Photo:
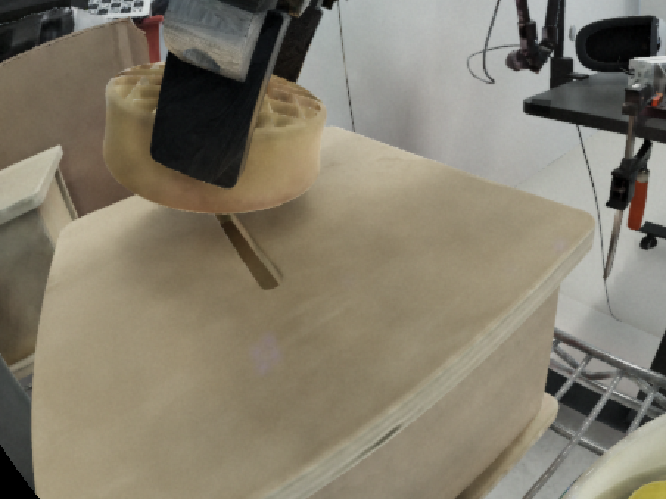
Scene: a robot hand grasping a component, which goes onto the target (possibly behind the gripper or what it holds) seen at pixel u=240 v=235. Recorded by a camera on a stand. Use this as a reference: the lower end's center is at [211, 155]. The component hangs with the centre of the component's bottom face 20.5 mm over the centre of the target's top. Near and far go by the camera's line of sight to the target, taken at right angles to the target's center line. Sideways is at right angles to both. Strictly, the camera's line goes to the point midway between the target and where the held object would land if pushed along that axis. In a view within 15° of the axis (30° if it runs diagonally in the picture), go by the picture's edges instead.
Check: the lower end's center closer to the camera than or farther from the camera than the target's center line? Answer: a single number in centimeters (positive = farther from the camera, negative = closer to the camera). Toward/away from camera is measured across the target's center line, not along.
1.81
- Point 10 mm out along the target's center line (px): [230, 205]
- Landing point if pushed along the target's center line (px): [228, 211]
